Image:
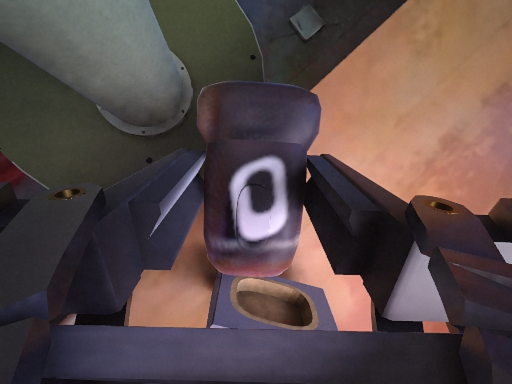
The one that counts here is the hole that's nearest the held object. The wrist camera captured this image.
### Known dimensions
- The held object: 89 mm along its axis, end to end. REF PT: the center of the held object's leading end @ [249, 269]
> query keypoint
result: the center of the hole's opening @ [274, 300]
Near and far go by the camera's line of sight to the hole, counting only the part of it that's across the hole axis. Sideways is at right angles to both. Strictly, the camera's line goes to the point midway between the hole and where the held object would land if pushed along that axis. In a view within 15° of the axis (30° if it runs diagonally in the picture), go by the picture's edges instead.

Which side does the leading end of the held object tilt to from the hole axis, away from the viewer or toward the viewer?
Toward
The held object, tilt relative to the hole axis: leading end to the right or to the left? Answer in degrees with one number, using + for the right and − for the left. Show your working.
Leading end at [249, 269]
50 mm back along its center line: [255, 175]
If it were straight, that would be at [285, 185]
The difference has a component of 33.5 px to the left
At about 2.13 px/mm, that's 33.5 / 2.13 = 15.7 mm
Its rear end leans asin(15.7 / 50) = 18° that way, so its leading end points to the right
Final answer: 18
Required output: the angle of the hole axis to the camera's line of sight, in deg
46
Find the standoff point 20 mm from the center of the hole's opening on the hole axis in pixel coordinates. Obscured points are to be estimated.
[288, 274]
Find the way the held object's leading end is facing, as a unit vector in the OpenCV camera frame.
[-0.06, 0.98, 0.19]
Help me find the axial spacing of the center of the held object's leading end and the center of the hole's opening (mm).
15.6
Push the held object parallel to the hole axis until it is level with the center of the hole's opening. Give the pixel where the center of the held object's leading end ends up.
[240, 290]
